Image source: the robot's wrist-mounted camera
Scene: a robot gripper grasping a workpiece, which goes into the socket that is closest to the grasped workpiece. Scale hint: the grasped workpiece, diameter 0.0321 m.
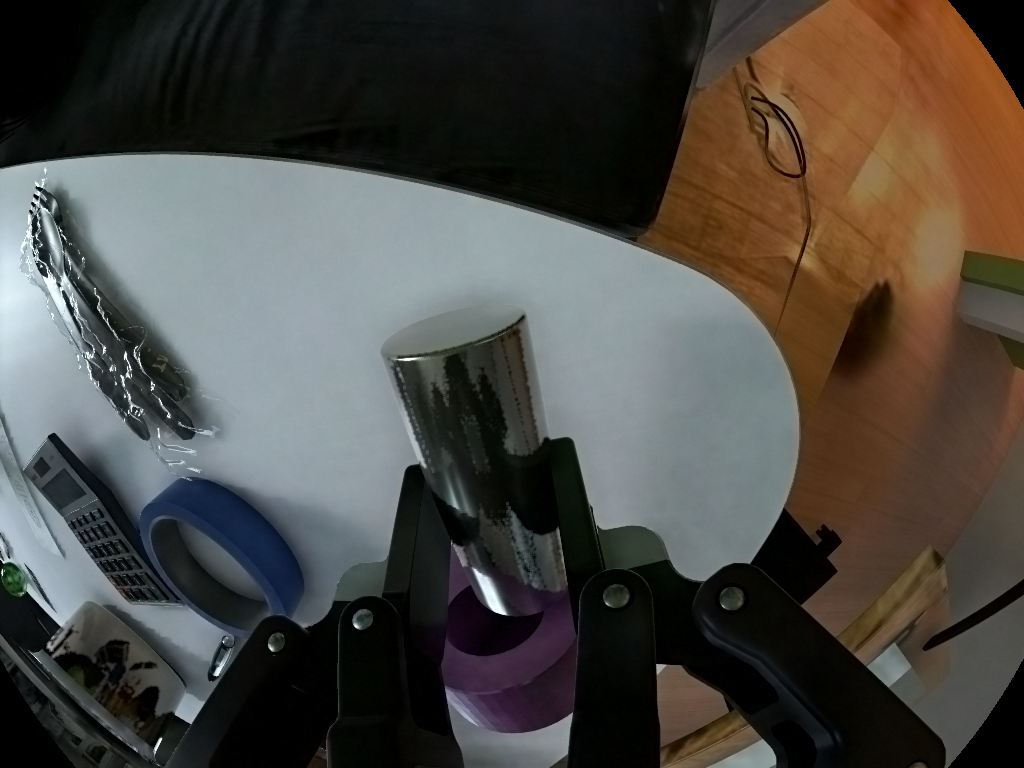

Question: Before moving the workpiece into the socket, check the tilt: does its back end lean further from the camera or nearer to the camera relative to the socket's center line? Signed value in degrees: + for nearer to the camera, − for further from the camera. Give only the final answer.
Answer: 7

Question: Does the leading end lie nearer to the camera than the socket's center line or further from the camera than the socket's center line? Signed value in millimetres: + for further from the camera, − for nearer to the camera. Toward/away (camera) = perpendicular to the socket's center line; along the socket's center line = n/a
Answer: 3

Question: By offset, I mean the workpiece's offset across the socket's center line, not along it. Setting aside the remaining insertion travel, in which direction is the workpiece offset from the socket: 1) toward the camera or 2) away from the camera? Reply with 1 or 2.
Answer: 2

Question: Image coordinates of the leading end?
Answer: (522, 575)

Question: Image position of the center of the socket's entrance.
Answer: (492, 612)

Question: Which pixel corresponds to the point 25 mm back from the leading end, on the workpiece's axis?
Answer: (506, 522)

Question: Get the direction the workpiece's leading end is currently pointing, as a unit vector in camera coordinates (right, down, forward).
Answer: [0.20, 0.89, 0.41]

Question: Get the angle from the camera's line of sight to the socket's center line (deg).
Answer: 43

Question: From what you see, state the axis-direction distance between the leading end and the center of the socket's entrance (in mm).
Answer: 7

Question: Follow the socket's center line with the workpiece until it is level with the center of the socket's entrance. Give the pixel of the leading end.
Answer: (528, 590)
